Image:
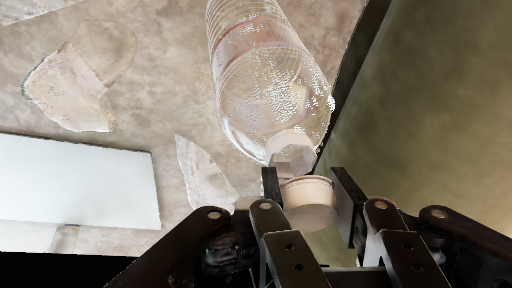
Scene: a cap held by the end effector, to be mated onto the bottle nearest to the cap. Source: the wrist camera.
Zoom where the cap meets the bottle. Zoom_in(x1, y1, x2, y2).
zoom_in(260, 110, 380, 230)
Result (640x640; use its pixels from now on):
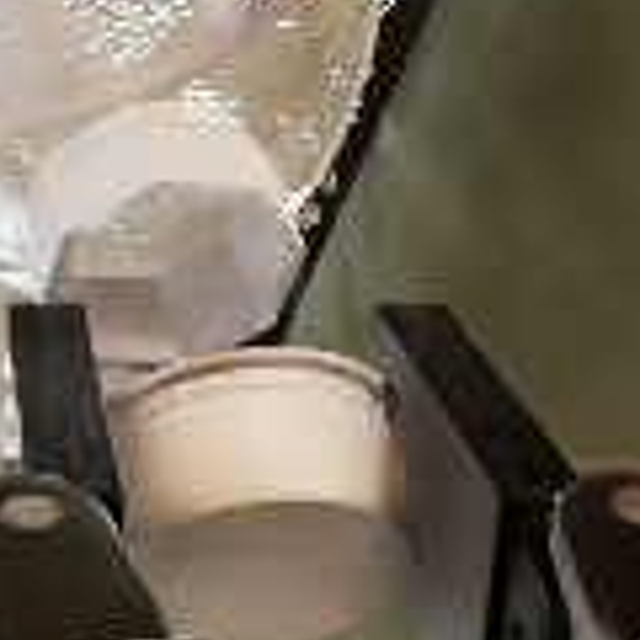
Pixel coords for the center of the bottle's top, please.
(171, 282)
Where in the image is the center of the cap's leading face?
(232, 445)
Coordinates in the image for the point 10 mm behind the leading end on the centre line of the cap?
(253, 543)
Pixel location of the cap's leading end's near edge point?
(198, 351)
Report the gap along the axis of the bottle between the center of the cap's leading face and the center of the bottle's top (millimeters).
11
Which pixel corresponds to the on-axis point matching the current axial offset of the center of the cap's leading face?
(201, 372)
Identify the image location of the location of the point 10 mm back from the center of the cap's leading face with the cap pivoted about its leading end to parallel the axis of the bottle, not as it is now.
(262, 533)
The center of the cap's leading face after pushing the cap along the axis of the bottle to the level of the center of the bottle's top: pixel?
(201, 355)
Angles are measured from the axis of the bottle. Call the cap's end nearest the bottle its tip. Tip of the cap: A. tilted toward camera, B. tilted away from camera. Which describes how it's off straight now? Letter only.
A
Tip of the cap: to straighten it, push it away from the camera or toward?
Away
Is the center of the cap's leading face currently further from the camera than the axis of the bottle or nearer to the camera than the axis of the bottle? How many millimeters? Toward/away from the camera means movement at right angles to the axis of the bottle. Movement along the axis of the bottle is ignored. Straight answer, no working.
11 mm further
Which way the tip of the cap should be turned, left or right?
It should be turned to the left.
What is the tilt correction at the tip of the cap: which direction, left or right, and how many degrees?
Left, 5.5°
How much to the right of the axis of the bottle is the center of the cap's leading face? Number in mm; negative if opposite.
0
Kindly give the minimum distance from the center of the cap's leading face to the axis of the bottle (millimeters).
11
